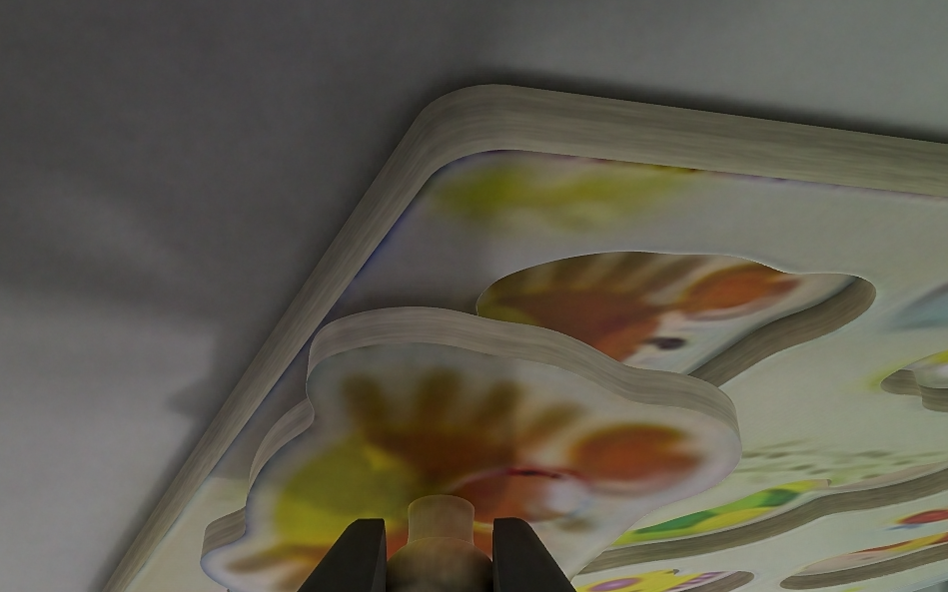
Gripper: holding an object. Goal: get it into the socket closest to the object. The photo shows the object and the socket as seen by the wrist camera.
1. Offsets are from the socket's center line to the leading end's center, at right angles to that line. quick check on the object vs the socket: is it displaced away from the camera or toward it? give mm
toward the camera, 1.2 mm
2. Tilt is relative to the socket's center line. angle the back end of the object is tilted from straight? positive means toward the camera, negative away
+14°
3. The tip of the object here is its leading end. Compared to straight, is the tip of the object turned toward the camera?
No
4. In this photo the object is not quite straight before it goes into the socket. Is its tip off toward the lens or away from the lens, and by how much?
Away from the lens, 14°
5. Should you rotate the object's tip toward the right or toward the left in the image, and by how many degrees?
Toward the left, 7°
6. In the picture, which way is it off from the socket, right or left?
left
